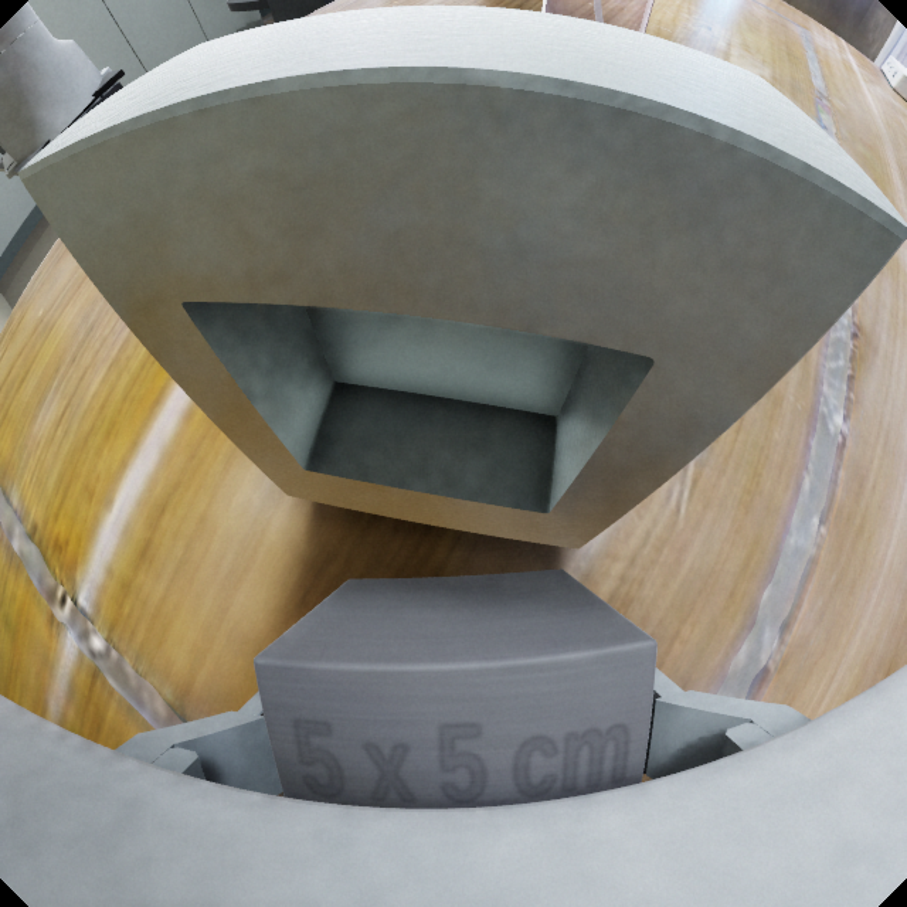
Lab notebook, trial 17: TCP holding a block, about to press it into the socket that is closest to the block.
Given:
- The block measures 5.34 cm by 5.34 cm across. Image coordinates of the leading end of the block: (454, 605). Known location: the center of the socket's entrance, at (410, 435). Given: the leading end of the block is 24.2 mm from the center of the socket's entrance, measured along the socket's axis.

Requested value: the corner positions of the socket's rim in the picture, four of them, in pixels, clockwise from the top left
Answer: (179, 301), (657, 359), (548, 514), (304, 470)
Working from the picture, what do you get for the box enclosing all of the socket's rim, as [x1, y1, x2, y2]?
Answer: [179, 301, 657, 514]
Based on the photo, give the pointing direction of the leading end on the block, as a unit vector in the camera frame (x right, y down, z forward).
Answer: [-0.05, -1.00, 0.08]
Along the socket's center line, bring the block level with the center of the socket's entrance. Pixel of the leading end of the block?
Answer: (476, 482)
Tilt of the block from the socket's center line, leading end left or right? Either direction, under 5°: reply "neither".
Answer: Left
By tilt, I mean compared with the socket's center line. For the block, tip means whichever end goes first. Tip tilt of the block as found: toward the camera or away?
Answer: As found, the tip is tilted 19° toward the camera.
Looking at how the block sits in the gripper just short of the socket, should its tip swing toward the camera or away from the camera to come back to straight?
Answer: Its tip should swing 19° away from the camera.
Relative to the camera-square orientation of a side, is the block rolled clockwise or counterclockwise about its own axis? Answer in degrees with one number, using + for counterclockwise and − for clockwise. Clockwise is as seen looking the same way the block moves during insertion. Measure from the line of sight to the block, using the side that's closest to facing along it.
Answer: +1
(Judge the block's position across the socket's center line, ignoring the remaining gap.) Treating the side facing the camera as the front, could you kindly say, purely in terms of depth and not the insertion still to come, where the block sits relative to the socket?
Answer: Behind it
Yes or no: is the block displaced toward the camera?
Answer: No
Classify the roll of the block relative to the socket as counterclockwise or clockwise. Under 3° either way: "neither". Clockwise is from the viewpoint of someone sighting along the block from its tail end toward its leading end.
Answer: neither
